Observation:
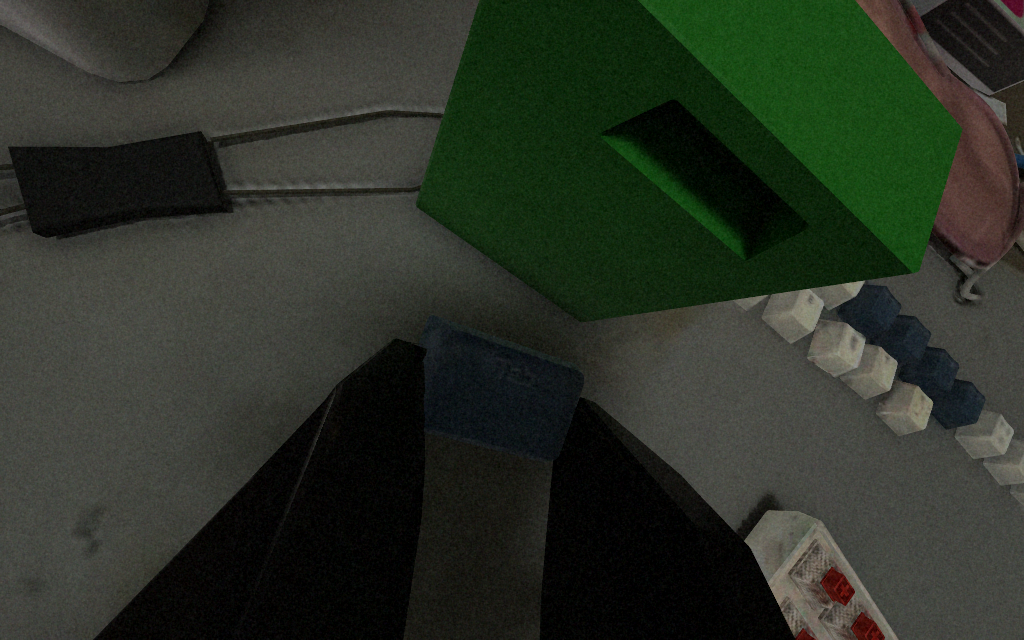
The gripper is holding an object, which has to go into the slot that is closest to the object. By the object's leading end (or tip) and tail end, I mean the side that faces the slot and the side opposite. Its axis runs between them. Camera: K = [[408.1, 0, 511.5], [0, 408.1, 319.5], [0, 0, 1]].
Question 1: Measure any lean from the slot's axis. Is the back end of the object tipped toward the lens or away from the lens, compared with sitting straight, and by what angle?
Away from the lens, 14°
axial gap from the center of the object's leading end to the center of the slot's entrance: 28.8 mm
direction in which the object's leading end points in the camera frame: [0.33, -0.94, 0.02]
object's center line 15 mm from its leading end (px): [484, 434]
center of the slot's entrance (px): [707, 185]
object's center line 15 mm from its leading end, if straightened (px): [467, 430]
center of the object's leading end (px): [516, 344]

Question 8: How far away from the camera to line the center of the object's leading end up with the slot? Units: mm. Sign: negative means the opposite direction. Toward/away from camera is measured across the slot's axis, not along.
-14.9

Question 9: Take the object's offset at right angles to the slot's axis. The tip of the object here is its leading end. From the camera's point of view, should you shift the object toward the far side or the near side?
The near side
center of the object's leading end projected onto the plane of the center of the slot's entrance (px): [596, 204]
